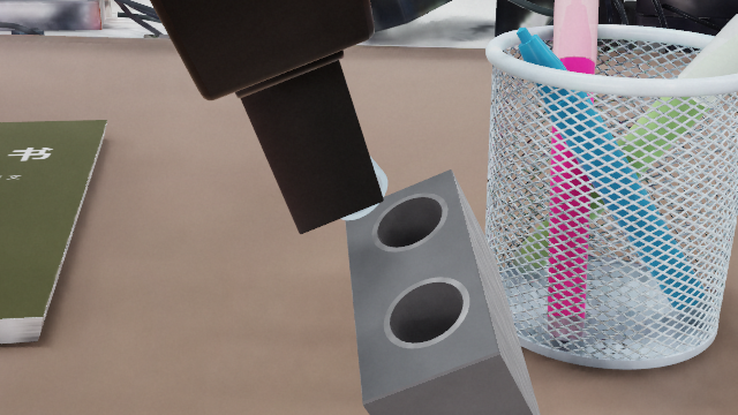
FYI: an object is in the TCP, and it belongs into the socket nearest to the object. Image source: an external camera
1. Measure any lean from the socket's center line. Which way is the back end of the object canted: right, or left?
It's canted left.
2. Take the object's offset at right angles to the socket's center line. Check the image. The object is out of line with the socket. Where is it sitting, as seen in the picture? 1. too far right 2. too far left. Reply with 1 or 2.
2
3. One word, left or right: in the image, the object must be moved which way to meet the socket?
right
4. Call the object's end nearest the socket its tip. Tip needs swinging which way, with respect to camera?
Toward the camera.
